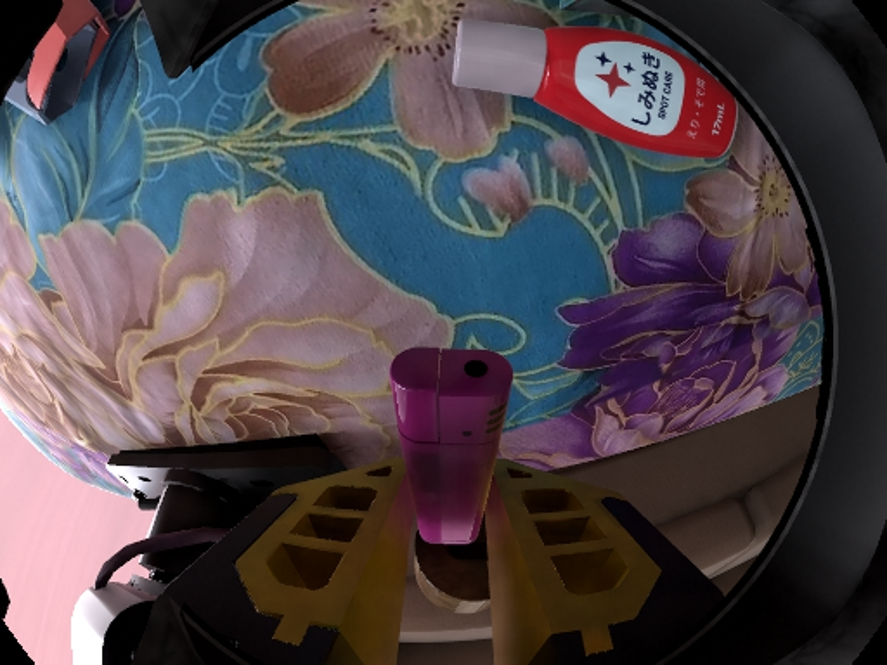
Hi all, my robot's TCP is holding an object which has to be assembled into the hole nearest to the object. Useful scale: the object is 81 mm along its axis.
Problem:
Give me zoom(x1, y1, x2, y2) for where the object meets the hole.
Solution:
zoom(370, 370, 560, 560)
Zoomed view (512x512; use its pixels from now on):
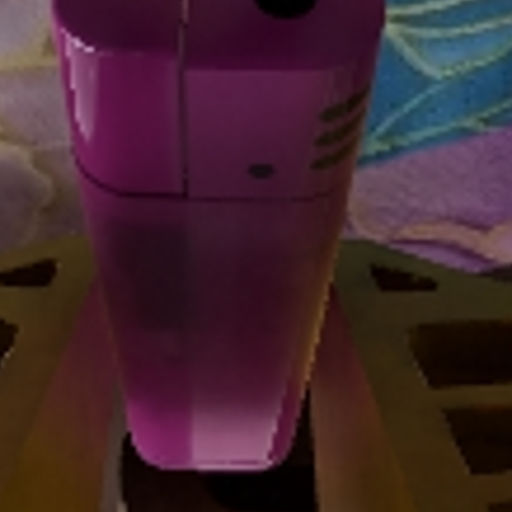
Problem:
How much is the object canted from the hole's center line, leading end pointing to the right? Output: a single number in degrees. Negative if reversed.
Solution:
+3
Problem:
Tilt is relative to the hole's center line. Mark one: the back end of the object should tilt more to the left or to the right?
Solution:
right
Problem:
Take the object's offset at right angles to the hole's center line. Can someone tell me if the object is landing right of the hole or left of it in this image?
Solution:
It's landing left of it.
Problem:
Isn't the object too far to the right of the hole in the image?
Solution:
No
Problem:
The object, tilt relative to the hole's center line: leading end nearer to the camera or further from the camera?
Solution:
Further
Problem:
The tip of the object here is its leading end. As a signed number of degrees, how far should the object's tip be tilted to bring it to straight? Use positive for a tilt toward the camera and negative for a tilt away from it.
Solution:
+3°
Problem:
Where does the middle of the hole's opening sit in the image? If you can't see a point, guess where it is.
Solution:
(281, 474)
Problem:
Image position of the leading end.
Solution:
(212, 434)
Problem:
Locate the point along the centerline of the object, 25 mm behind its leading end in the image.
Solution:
(213, 361)
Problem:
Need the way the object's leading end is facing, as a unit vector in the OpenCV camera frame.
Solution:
[0.01, 0.76, 0.65]
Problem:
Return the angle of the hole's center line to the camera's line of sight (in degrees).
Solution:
20°
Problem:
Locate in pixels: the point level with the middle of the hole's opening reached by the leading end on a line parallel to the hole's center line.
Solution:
(207, 459)
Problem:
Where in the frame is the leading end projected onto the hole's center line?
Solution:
(291, 450)
